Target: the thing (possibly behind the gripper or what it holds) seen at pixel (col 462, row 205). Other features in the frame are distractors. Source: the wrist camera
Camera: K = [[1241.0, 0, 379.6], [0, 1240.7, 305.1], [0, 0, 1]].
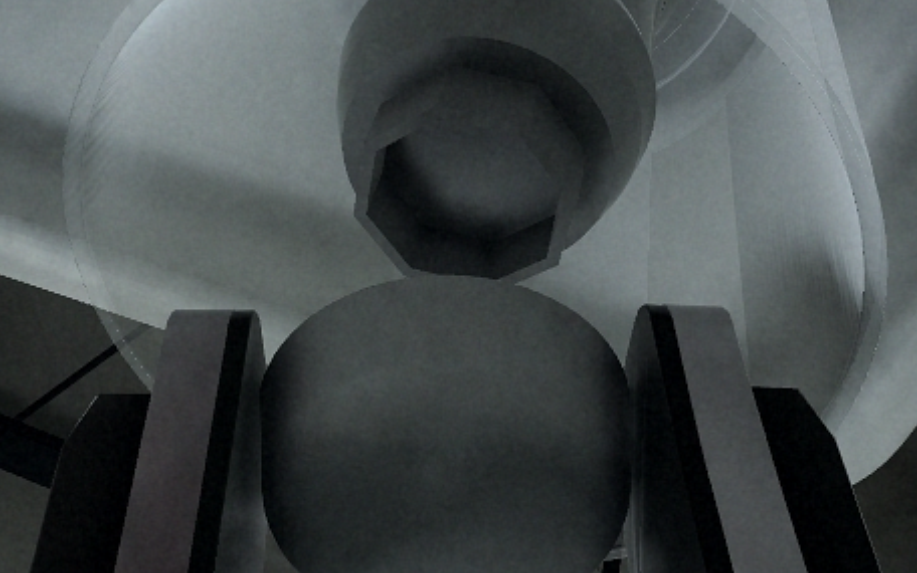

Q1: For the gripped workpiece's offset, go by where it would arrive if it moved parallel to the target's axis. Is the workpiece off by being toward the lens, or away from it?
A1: Toward the lens, 5 mm.

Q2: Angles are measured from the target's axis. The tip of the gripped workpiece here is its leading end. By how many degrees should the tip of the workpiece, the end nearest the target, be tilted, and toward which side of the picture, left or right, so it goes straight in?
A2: 11° to the right

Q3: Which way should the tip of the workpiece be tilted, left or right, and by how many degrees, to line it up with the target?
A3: Right, 11 degrees

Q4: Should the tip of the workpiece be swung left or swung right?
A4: It should be swung right.

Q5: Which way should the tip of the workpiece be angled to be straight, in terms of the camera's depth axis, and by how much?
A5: Toward the camera, 3°

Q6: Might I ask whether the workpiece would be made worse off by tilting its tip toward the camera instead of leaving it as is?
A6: No

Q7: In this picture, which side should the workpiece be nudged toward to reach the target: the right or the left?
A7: It should be nudged toward the left.

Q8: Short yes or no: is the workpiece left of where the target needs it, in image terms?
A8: No
